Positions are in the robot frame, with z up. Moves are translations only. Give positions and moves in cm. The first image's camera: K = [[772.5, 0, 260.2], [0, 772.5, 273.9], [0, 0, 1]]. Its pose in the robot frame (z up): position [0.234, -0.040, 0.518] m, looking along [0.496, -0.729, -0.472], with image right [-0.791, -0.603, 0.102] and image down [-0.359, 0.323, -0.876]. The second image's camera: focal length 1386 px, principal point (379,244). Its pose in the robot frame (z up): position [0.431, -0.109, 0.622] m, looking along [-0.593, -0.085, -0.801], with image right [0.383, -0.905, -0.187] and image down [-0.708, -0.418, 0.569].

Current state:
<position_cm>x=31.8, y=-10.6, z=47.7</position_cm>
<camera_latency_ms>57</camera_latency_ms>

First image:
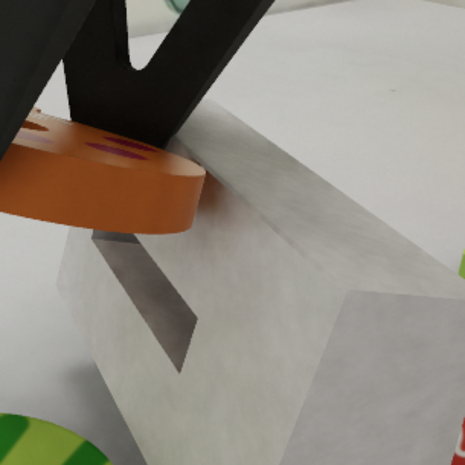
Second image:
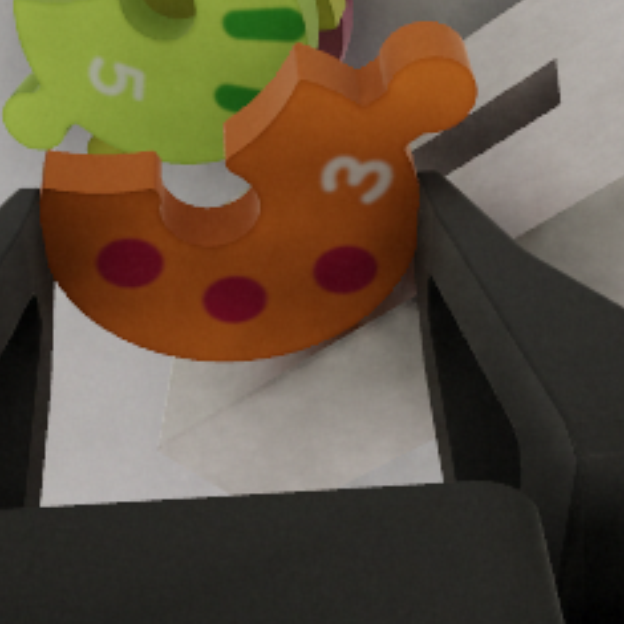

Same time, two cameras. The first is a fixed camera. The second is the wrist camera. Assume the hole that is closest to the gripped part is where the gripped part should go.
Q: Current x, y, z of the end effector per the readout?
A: x=31.8, y=-10.6, z=47.7
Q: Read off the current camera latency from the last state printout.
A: 57 ms
